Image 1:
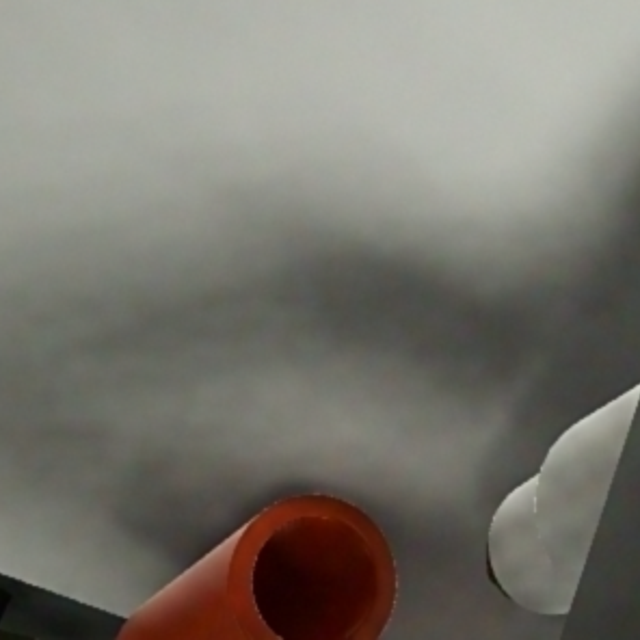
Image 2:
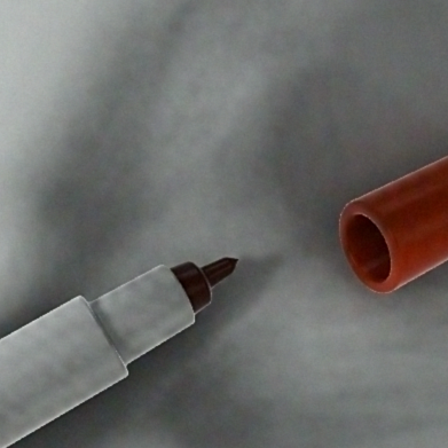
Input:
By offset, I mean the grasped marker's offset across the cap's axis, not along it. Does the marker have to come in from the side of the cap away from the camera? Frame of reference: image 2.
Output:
Yes
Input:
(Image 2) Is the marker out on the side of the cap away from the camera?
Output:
Yes
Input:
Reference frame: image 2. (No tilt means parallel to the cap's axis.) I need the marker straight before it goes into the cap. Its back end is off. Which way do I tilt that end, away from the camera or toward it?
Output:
Away from the camera.
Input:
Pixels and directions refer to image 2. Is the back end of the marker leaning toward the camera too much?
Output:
Yes
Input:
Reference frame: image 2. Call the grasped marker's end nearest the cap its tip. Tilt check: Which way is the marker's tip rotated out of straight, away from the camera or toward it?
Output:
The tip is rotated 6° away from the camera.
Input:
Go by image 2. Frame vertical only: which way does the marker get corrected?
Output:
Toward the bottom
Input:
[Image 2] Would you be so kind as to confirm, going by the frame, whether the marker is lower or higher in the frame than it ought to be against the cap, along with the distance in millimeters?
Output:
Higher, 8.3 mm
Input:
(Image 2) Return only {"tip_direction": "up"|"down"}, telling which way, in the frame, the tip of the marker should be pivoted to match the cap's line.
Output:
{"tip_direction": "down"}
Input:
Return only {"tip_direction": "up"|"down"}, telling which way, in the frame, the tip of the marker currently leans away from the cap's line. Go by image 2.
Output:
{"tip_direction": "up"}
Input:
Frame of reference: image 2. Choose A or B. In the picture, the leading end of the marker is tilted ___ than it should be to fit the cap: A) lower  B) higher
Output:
B
